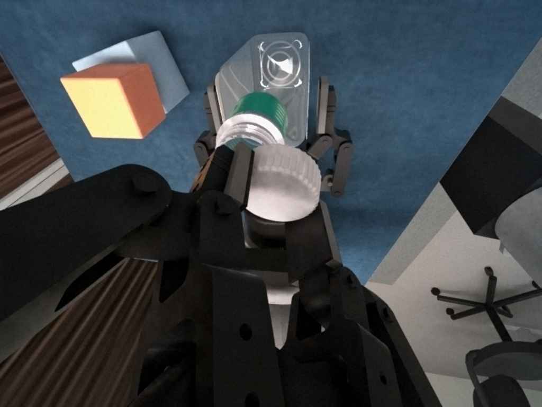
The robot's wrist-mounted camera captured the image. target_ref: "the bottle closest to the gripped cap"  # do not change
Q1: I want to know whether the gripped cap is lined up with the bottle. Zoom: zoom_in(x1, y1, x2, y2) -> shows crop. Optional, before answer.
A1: zoom_in(170, 50, 370, 250)
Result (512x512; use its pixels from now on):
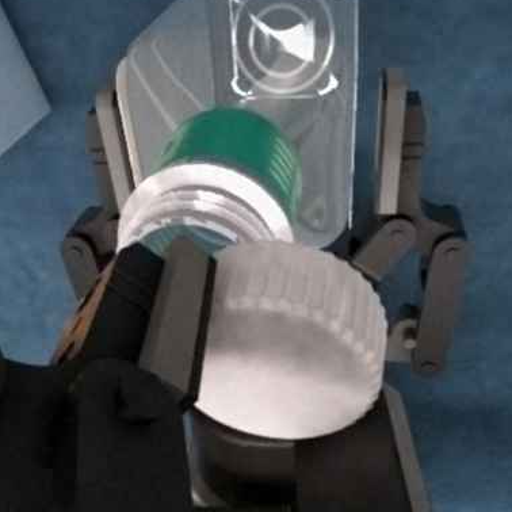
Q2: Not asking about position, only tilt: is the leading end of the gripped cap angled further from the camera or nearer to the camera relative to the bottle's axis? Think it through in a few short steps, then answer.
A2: Leading end at (282, 320)
10 mm back along its center line: (272, 363)
If it were straight, that would be at (276, 355)
The difference has a component of 9.2 px further from the camera
At about 4.65 px/mm, that's 9.2 / 4.65 = 2.0 mm
Its back end leans asin(2.0 / 10) = 12° that way, so its leading end points nearer to the camera
Answer: nearer
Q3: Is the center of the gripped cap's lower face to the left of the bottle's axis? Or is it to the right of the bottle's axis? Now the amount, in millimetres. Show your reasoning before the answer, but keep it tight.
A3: Leading end at (282, 320), bottle at (192, 289)
Gap along the axis ≈ 9.4 mm
Pushed straight on, it lands at (286, 291)
Its miss has a component of 91.4 px to the right
Scale that way ≈ 5.25 px/mm
Offset = 91.4 / 5.25 = 17.4 mm
Answer: 17.4 mm right
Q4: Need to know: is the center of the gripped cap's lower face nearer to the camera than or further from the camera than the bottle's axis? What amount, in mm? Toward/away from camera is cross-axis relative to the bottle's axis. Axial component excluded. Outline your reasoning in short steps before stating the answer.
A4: Leading end at (282, 320), bottle at (192, 289)
Gap along the axis ≈ 9.4 mm
Pushed straight on, it lands at (286, 291)
Its miss has a component of 22.3 px nearer to the camera
Scale that way ≈ 4.39 px/mm
Offset = 22.3 / 4.39 = 5.1 mm
Answer: 5.1 mm nearer
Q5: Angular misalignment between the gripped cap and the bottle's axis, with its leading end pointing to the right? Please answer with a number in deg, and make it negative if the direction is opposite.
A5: 1
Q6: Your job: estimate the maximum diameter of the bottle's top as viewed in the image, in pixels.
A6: 160
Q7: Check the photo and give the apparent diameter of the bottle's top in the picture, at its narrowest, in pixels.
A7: 129
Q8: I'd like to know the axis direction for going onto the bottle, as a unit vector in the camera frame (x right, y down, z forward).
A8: [0.12, -0.67, 0.73]
